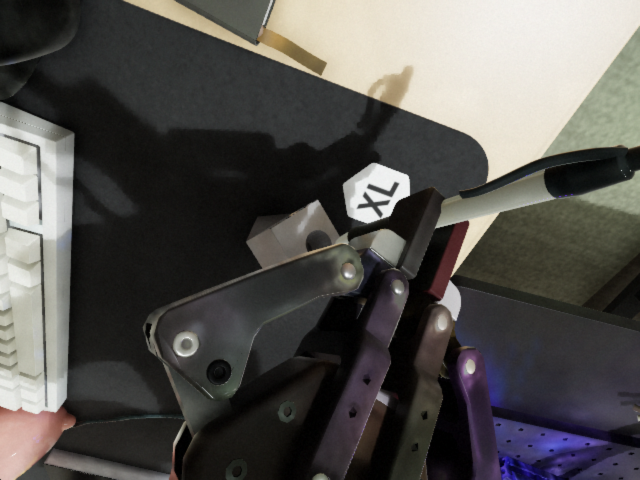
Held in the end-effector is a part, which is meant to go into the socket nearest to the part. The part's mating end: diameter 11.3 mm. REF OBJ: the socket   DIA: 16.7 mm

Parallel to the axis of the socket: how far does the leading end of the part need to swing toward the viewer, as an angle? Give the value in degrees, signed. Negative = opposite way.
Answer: 1

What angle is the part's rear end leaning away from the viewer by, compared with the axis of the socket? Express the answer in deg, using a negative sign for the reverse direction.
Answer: -1

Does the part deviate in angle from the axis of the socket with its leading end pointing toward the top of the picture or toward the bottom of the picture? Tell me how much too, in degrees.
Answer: 1° up

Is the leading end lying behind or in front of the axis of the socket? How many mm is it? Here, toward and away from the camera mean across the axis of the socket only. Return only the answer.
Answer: 11.1 mm behind

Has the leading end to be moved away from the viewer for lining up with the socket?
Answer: no

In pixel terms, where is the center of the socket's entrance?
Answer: (319, 244)

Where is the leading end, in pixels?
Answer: (338, 242)

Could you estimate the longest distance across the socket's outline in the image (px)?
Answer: 30

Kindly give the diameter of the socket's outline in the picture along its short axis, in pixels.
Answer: 26

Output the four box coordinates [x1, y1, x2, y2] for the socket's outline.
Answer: [305, 230, 332, 259]

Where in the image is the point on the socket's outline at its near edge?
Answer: (306, 249)

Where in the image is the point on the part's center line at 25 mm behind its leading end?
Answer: (364, 235)

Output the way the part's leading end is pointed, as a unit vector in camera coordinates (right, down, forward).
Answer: [-0.49, 0.16, 0.85]

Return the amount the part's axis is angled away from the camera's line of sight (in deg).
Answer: 34

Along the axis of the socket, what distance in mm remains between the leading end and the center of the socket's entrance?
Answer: 1.9 mm

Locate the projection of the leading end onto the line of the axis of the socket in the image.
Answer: (320, 244)

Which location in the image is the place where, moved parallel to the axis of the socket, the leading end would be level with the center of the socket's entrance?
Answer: (336, 243)
